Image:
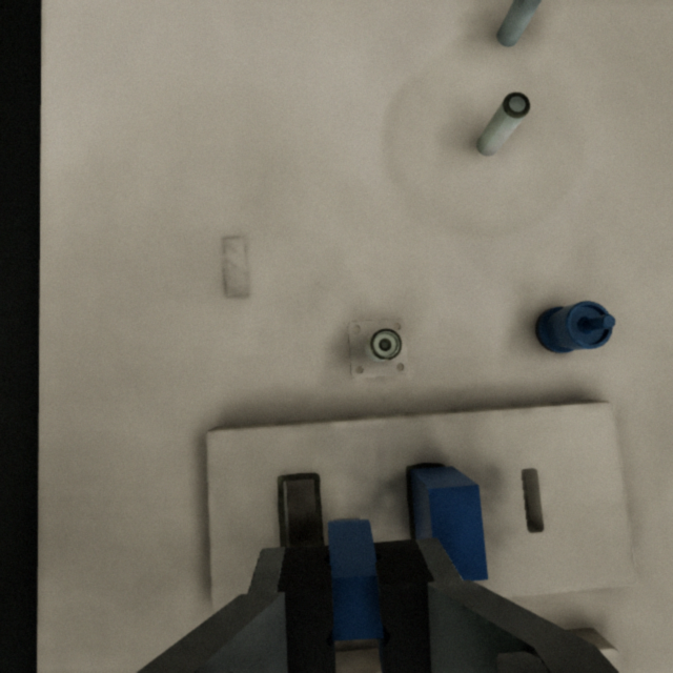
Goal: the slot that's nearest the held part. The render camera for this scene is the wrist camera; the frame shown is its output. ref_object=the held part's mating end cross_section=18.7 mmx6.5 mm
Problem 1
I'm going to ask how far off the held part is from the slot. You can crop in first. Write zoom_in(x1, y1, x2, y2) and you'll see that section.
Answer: zoom_in(200, 353, 520, 673)
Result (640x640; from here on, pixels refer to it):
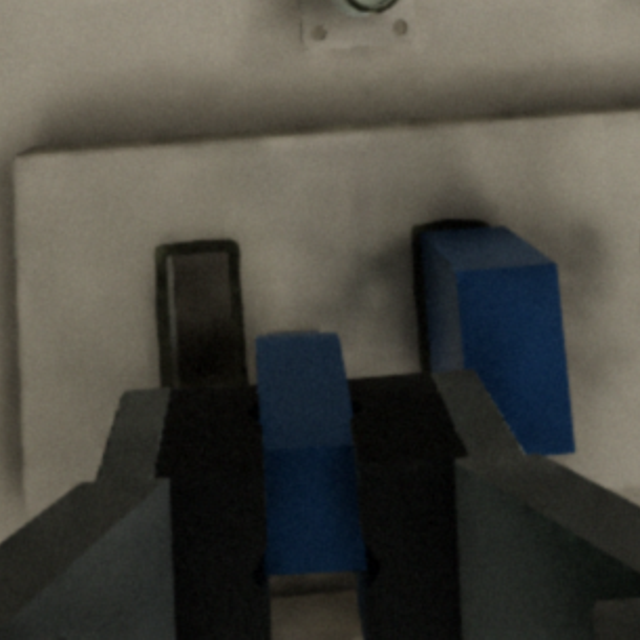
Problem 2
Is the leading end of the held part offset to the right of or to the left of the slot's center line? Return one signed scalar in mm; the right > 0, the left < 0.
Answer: +12
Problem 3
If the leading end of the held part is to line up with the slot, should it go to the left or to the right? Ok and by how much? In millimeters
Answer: Left, 12 mm
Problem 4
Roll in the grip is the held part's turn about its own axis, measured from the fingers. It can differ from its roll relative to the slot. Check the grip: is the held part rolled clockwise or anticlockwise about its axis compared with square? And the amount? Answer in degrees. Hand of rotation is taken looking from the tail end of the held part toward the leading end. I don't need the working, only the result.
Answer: 0°
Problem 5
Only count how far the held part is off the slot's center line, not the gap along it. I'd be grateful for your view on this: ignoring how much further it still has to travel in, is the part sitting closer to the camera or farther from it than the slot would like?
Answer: farther
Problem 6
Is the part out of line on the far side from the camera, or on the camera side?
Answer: On the far side from the camera, 6 mm.
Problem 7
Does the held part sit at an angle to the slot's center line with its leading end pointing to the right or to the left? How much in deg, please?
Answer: Right, 1°
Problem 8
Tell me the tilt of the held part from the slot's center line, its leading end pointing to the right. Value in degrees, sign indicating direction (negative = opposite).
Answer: +1
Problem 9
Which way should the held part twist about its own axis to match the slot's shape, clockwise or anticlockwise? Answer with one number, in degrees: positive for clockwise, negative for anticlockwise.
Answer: -2
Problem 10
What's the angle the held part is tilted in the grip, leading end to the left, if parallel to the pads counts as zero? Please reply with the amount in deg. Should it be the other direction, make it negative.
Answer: 0
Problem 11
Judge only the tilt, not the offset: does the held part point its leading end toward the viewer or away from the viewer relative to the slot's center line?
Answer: Away
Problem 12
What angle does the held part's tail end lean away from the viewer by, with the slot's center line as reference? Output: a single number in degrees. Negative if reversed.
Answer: -9
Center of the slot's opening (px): (201, 330)
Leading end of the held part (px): (297, 412)
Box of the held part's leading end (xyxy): [267, 328, 328, 501]
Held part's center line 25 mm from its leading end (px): (311, 501)
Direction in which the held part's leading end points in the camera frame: [-0.02, 0.25, 0.97]
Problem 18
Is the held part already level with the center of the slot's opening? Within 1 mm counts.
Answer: No
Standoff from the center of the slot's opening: 10 mm
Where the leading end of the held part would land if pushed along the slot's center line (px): (292, 377)
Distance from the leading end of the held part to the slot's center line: 14 mm
